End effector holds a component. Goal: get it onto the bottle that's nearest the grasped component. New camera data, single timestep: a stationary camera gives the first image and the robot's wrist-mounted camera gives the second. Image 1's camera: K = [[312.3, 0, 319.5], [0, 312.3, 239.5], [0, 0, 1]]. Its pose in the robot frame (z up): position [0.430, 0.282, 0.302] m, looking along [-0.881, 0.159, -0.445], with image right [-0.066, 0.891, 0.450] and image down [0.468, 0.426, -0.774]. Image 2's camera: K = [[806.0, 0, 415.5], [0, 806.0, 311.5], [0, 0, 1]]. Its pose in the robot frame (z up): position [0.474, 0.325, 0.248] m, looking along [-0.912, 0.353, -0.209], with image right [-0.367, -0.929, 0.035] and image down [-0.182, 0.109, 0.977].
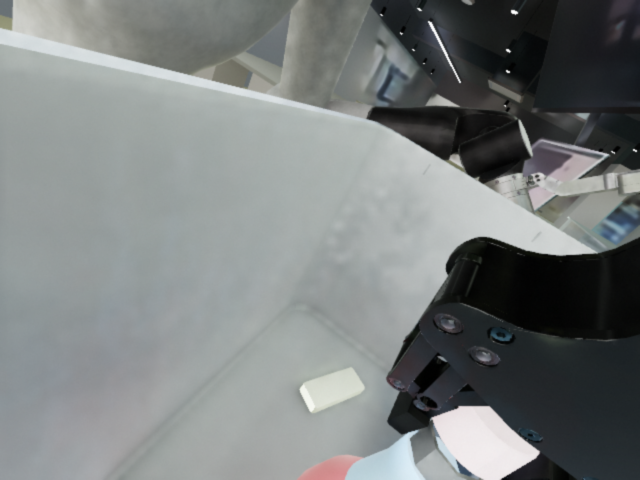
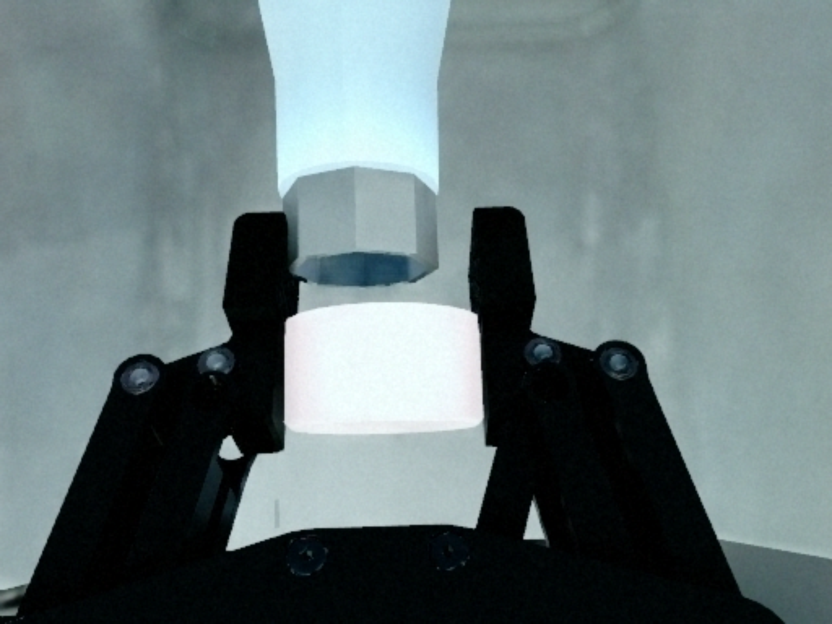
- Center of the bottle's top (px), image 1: (458, 445)
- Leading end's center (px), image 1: (466, 430)
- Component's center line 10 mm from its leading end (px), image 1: (486, 416)
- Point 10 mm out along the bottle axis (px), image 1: (476, 431)
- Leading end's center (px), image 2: (382, 323)
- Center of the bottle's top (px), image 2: (361, 270)
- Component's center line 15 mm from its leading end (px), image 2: (384, 421)
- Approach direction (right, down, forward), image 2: [-0.03, -0.98, 0.21]
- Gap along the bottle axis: 9.1 mm
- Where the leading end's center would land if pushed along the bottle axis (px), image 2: (381, 266)
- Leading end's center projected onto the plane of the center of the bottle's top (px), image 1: (450, 443)
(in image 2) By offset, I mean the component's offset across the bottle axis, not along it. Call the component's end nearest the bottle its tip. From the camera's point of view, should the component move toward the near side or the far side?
Toward the far side.
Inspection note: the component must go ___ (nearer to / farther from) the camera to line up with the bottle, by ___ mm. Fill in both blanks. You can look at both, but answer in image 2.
Farther from, 2.0 mm
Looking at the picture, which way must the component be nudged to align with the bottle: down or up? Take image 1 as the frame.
Down
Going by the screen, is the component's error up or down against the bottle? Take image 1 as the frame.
The error is up on the screen.
